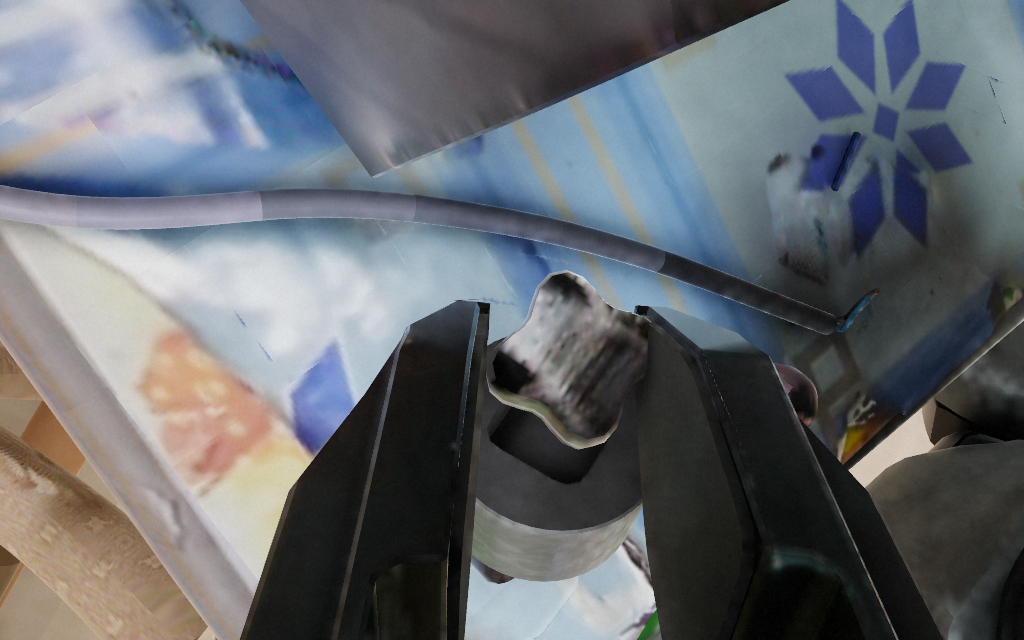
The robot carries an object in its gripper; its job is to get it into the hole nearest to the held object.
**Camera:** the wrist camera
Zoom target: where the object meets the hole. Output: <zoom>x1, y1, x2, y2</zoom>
<zoom>300, 220, 720, 640</zoom>
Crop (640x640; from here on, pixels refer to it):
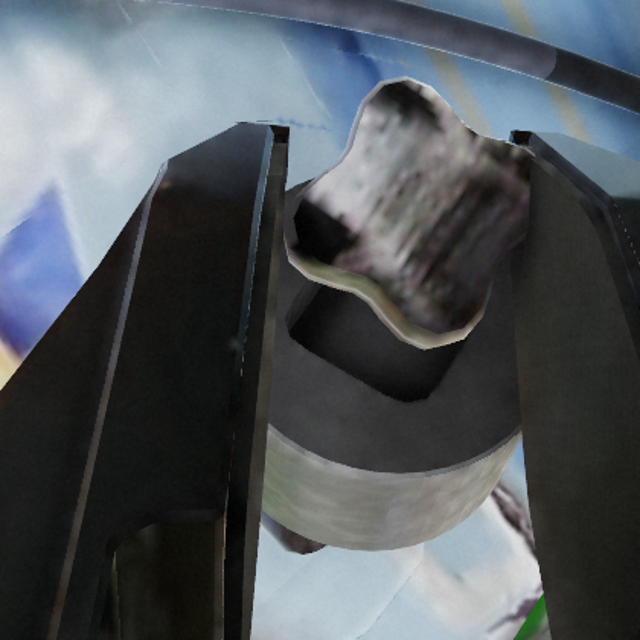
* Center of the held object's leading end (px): (408, 225)
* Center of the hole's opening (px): (387, 307)
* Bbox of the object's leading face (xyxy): [268, 89, 545, 367]
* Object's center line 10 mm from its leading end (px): (420, 208)
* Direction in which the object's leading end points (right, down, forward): [-0.03, 0.20, 0.98]
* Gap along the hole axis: 28.1 mm
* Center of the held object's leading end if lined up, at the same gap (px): (425, 164)
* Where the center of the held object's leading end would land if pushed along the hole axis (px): (371, 363)

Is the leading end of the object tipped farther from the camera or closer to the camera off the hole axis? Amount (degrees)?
25 deg farther

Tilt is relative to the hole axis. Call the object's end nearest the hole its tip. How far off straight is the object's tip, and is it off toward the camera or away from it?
25°, away from the camera

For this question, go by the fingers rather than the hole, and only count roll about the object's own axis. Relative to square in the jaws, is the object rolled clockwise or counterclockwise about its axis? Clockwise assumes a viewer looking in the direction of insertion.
Clockwise

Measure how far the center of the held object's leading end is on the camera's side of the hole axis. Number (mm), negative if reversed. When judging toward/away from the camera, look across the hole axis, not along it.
+7.3

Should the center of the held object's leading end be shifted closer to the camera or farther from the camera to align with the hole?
Farther
